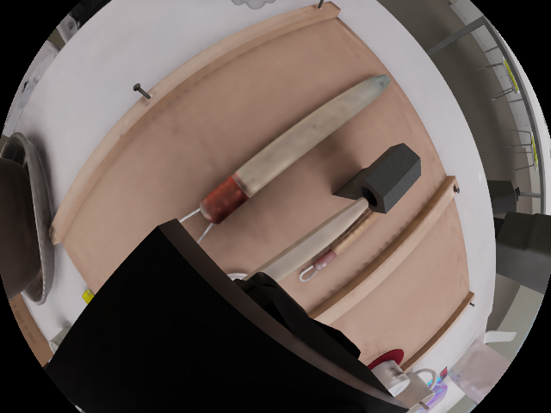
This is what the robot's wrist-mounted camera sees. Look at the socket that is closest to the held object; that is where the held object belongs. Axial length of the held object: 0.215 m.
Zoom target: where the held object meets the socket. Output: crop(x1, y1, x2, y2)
crop(310, 160, 410, 260)
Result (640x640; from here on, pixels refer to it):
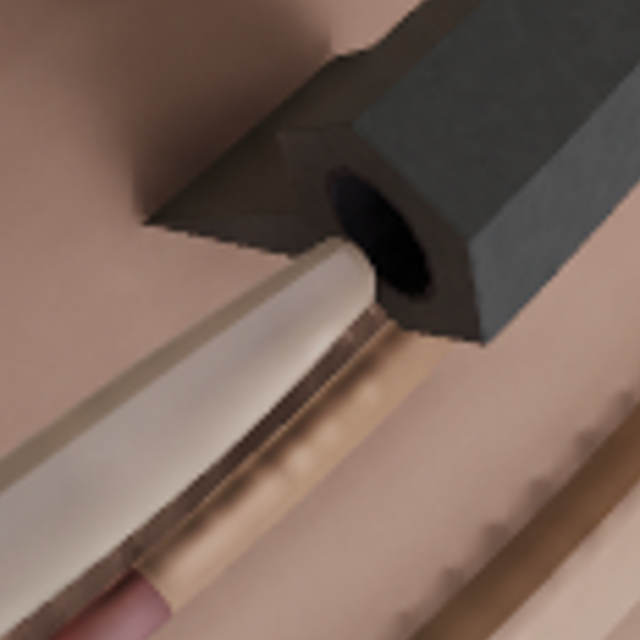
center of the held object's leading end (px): x=360, y=261
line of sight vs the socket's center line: 66°
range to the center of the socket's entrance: 12.3 cm
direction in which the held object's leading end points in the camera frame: [0.79, -0.61, -0.09]
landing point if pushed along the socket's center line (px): x=381, y=241
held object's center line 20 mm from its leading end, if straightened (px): x=211, y=397
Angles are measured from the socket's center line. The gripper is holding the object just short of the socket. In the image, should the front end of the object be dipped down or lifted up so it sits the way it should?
up
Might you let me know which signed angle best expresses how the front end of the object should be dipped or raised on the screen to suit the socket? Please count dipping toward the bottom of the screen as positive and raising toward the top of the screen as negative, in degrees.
-3°
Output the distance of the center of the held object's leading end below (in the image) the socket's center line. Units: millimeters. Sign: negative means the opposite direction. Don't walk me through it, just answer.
+0.4
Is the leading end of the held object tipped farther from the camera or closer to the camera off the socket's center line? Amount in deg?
6° closer
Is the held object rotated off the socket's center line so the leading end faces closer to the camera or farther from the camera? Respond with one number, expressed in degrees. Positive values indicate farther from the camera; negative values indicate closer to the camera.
-6
